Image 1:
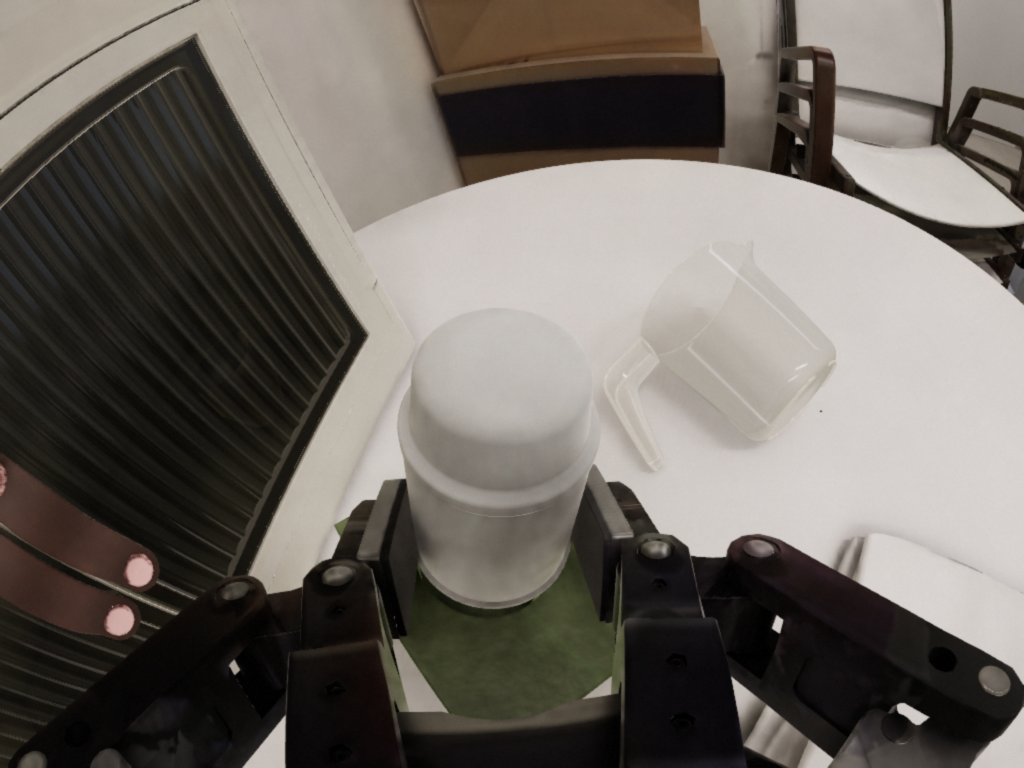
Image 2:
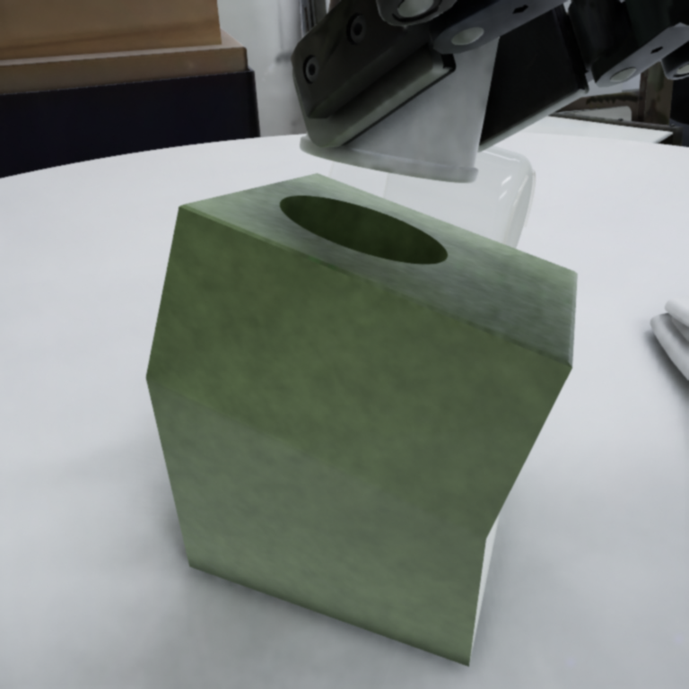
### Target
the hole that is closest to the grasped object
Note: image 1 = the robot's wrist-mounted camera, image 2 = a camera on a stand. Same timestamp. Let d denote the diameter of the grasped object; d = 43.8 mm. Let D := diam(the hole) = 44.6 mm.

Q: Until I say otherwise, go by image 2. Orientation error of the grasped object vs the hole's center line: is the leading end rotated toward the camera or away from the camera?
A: toward
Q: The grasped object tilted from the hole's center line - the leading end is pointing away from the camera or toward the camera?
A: toward
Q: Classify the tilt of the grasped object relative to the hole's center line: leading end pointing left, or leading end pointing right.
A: right
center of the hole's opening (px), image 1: (486, 547)
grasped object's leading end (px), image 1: (491, 534)
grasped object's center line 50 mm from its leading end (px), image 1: (501, 430)
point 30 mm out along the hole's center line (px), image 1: (492, 518)
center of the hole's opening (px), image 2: (364, 227)
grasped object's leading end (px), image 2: (386, 167)
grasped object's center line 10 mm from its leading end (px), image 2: (395, 125)
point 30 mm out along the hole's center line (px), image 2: (402, 108)
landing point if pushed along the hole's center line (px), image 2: (367, 228)
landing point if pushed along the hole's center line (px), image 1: (487, 548)
